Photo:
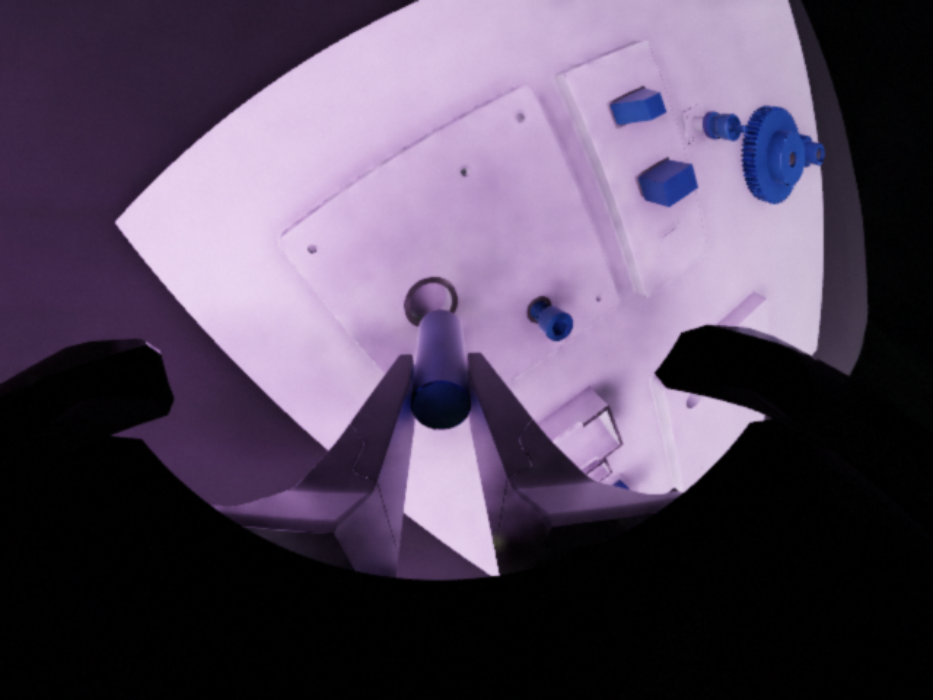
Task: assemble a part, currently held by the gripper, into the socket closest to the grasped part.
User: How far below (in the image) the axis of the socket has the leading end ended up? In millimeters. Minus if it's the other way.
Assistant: 4.6
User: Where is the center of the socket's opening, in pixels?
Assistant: (431, 303)
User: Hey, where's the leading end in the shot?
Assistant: (440, 329)
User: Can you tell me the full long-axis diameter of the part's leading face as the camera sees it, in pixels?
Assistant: 44 px
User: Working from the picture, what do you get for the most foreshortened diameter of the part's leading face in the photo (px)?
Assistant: 39 px
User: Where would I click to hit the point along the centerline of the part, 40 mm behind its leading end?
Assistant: (441, 388)
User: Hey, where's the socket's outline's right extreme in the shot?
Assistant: (452, 301)
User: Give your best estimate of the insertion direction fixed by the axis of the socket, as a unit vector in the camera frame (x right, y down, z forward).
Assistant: [-0.32, -0.46, 0.83]
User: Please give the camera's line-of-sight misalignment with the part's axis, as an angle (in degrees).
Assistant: 25 degrees
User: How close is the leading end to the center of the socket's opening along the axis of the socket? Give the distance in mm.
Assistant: 14.1 mm
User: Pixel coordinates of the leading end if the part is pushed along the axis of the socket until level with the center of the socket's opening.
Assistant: (431, 314)
